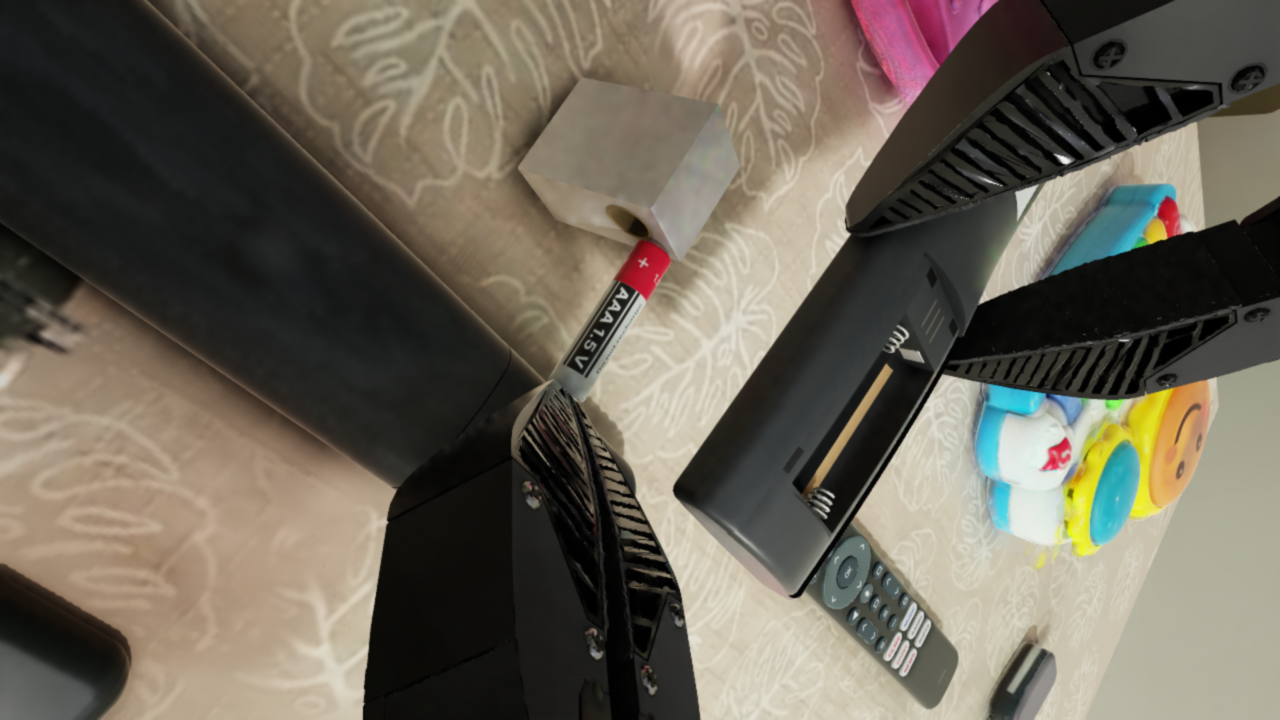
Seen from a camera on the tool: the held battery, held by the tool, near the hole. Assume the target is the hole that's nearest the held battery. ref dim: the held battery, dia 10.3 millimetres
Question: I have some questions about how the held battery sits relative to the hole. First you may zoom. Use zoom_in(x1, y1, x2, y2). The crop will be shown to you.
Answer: zoom_in(520, 160, 750, 390)
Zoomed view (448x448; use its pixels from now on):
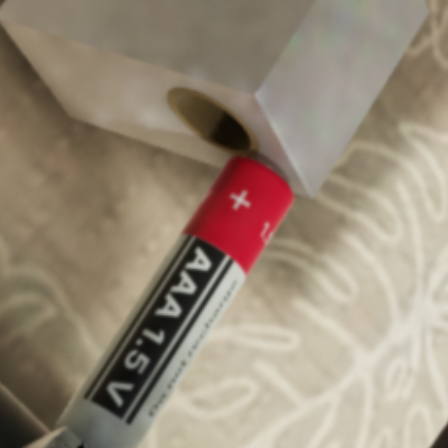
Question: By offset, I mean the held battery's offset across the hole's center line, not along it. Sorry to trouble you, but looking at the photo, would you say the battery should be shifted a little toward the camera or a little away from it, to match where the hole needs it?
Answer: toward
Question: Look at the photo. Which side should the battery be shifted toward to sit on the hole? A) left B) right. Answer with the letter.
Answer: A
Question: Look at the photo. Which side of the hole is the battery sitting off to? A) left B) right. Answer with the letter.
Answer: B
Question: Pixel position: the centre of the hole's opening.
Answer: (213, 122)
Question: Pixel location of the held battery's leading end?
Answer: (266, 171)
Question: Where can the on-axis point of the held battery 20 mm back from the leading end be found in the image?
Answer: (187, 294)
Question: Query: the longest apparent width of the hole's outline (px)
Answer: 88
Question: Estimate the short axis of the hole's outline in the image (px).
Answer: 33
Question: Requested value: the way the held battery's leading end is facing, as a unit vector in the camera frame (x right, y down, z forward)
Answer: [0.51, -0.83, 0.22]
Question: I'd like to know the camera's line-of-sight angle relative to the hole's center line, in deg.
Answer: 68
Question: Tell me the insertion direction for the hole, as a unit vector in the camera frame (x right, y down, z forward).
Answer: [0.51, -0.83, 0.22]
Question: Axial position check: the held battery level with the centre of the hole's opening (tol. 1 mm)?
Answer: yes
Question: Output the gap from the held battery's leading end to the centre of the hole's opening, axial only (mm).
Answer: 0
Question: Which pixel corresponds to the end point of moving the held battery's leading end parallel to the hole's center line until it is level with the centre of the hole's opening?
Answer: (268, 169)
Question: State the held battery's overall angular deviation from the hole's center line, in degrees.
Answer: 0
